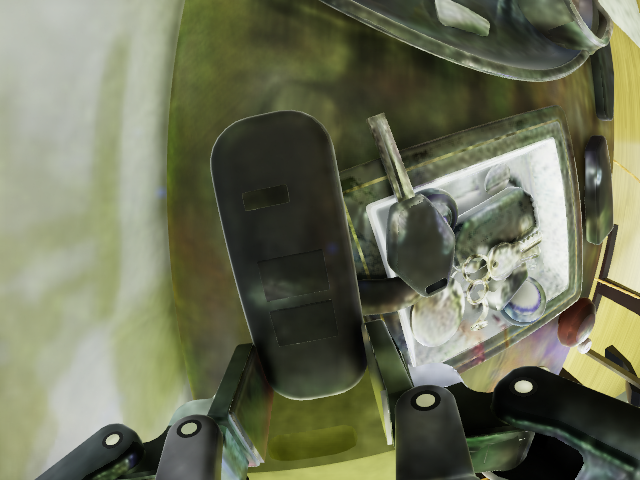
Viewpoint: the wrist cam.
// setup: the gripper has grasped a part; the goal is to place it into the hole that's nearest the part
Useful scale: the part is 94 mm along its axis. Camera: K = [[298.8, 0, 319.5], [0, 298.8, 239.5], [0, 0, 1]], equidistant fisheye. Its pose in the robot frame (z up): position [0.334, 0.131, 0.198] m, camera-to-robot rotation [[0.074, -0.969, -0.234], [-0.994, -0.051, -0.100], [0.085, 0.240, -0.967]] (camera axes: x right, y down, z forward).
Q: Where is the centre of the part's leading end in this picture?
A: [322, 391]
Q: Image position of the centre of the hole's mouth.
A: [312, 443]
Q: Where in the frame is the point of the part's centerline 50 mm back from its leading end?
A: [291, 260]
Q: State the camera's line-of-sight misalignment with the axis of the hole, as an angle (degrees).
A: 38 degrees
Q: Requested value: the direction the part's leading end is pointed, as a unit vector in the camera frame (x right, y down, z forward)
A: [0.19, 0.97, 0.18]
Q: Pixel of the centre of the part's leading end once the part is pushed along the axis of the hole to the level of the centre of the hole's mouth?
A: [334, 438]
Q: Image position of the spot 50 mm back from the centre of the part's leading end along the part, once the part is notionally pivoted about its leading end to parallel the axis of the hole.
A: [291, 263]
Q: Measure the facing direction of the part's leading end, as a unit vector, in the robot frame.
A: [-0.96, -0.25, 0.08]
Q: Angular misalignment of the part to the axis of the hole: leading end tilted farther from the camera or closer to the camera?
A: Closer
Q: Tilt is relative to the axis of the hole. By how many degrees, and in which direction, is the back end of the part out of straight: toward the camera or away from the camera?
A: 4°, away from the camera
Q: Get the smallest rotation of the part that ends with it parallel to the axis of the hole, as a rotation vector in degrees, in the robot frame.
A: [1, -4, 0]
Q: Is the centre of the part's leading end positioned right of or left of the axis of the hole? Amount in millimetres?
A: Right, 10 mm
